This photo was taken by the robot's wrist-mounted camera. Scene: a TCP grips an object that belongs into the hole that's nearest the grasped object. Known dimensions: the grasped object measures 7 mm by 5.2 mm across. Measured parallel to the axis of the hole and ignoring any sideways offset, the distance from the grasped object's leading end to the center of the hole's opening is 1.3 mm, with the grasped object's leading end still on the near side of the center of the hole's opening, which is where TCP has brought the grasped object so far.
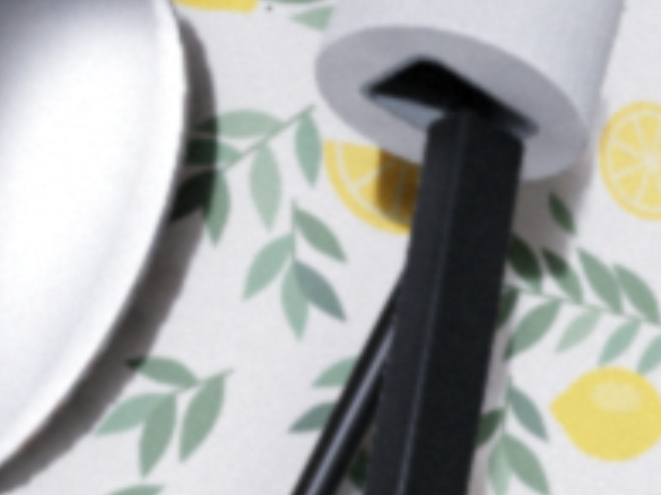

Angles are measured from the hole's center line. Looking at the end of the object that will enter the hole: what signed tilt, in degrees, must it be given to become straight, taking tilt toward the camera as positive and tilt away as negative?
-3°

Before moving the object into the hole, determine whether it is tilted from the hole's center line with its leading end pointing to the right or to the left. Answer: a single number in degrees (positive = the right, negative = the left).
-7

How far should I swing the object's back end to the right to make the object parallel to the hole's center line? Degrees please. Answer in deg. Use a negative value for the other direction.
-7
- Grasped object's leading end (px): (477, 128)
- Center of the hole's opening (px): (448, 108)
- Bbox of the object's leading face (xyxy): [424, 102, 530, 152]
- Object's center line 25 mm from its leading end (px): (431, 400)
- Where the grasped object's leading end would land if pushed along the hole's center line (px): (481, 116)
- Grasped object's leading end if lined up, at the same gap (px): (444, 120)
